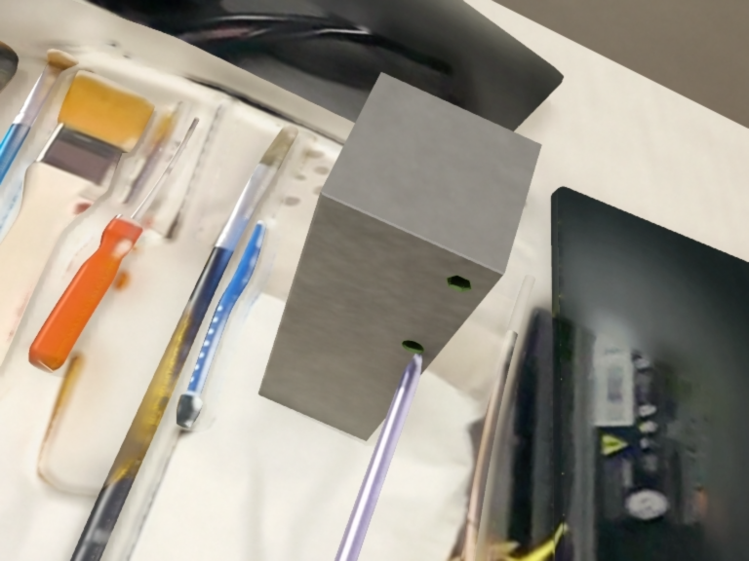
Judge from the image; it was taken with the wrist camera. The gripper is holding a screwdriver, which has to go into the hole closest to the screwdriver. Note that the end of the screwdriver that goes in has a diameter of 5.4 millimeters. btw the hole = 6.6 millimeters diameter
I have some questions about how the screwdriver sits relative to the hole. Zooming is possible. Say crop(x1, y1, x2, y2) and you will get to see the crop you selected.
crop(340, 310, 470, 440)
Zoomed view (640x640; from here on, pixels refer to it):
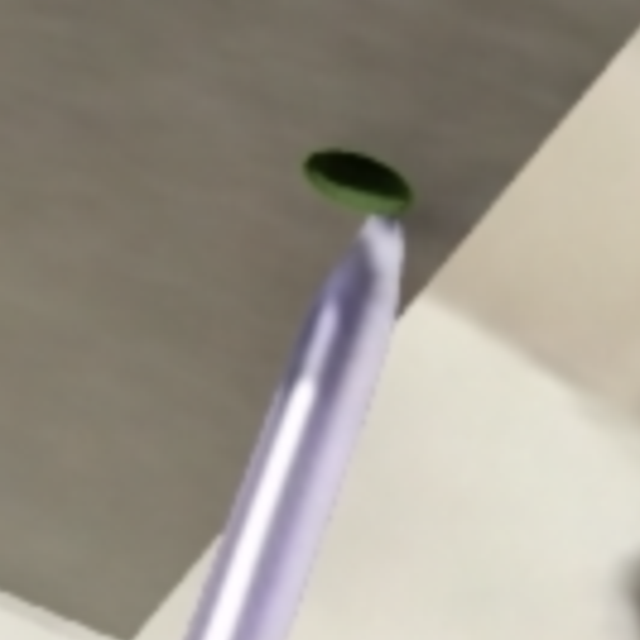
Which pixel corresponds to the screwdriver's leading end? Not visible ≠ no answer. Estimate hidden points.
(386, 224)
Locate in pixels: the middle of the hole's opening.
(358, 182)
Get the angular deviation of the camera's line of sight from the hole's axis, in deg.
62 degrees
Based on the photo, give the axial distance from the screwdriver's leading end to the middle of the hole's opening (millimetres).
0.1 mm
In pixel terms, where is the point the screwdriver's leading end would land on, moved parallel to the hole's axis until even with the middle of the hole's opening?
(386, 223)
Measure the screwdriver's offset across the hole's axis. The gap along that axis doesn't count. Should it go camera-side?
Yes.
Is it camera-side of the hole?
No.
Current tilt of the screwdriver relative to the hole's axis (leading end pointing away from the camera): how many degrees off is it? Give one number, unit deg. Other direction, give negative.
0
